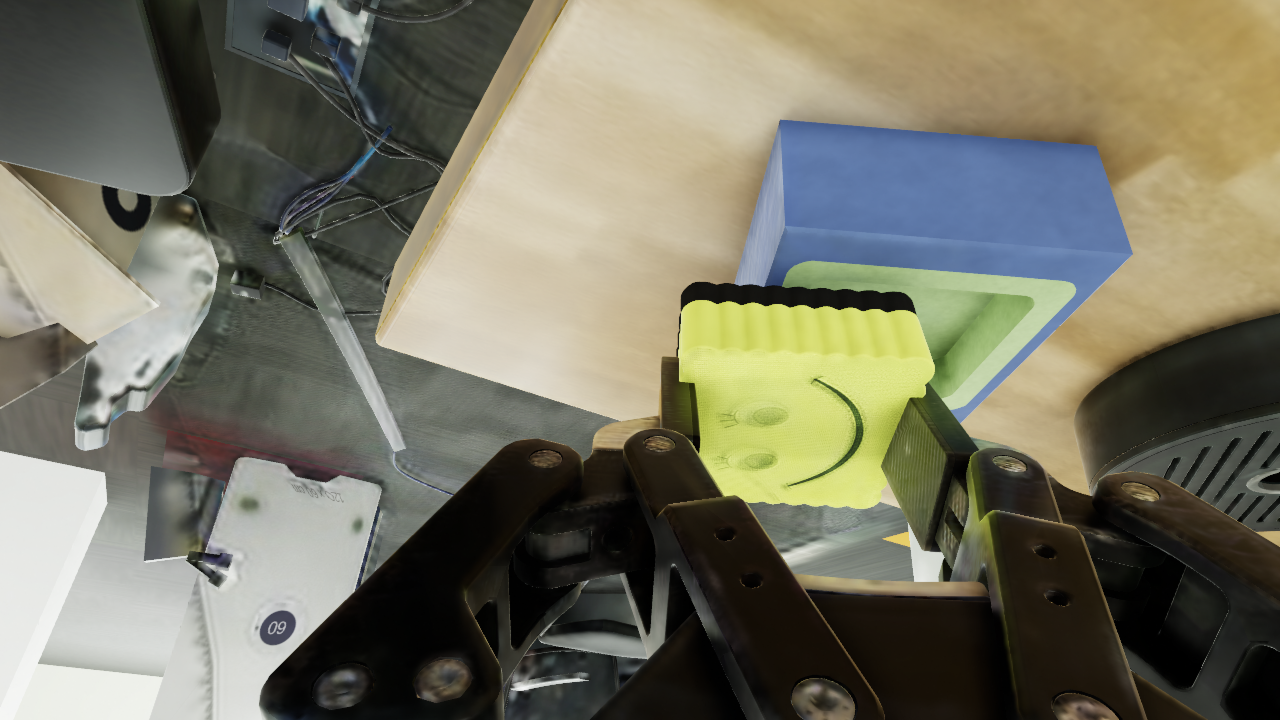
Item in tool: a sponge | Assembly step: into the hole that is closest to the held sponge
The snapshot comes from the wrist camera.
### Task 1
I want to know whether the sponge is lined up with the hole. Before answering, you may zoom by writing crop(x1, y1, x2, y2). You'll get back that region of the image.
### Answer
crop(340, 0, 1060, 720)
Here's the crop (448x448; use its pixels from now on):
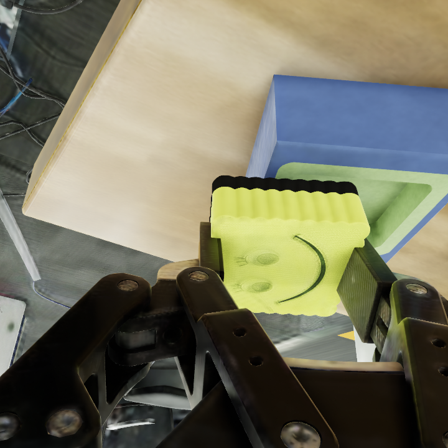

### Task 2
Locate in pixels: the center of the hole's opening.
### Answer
[341, 215]

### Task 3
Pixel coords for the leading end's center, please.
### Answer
[274, 229]

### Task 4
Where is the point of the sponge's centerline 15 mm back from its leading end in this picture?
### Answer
[278, 258]

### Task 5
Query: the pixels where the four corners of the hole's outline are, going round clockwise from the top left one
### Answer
[294, 173], [437, 184], [378, 248], [265, 240]

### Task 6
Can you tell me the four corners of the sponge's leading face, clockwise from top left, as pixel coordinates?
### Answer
[212, 173], [359, 180], [324, 275], [204, 269]

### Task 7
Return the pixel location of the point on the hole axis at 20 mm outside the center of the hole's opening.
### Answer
[347, 260]

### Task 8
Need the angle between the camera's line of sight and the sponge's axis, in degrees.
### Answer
45

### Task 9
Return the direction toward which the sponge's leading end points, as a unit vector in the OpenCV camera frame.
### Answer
[0.05, -0.69, 0.72]

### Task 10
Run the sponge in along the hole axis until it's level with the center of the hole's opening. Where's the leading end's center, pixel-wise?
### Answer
[273, 204]

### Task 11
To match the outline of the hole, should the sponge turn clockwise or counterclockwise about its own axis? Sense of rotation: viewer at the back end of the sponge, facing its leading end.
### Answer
Clockwise

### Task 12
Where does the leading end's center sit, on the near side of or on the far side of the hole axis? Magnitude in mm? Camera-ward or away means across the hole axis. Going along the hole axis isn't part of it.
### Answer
13.4 mm to the near side

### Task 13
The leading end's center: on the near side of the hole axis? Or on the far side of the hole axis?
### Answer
Near side

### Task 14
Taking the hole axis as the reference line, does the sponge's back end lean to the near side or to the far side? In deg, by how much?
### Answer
16° to the near side

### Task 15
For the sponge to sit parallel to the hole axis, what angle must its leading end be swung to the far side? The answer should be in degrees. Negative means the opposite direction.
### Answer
-16

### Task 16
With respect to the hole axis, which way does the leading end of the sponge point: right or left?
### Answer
Left

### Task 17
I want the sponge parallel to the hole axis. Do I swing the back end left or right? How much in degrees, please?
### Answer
5° left

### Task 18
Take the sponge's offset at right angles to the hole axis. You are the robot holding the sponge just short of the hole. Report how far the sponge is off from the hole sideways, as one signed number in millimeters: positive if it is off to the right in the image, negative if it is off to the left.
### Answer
-26.0 mm

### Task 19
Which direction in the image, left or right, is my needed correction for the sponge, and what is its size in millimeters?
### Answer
Right, 26.0 mm

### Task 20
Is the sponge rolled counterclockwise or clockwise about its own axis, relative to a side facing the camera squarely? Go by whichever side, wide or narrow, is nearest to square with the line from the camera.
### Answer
Clockwise
